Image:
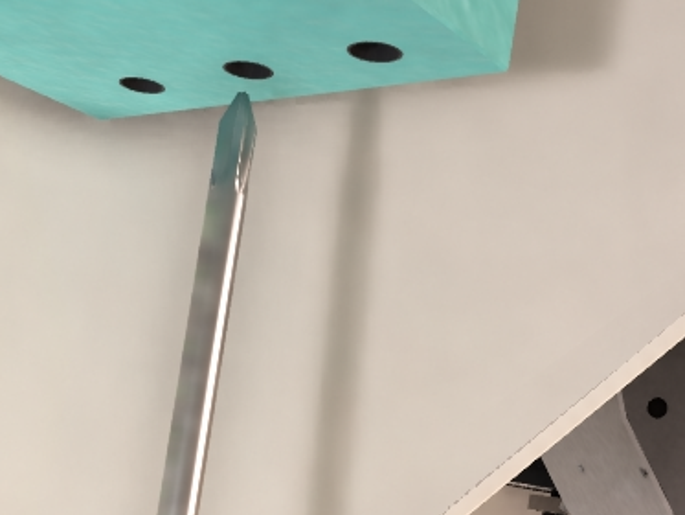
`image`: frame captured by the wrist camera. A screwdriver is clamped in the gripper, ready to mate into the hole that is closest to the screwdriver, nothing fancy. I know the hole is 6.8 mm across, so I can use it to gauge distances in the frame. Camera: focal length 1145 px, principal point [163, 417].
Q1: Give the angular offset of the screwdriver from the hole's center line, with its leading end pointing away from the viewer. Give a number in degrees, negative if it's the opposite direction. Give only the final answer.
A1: 5
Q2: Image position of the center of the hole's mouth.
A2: [248, 70]
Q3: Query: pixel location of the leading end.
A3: [243, 93]
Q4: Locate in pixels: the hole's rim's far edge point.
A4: [246, 77]
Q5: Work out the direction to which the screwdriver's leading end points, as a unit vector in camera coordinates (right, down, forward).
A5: [0.16, -0.98, 0.12]
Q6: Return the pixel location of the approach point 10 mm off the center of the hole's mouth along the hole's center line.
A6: [237, 136]
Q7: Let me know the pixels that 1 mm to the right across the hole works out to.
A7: 6.7
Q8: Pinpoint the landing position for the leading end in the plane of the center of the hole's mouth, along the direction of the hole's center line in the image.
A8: [247, 65]
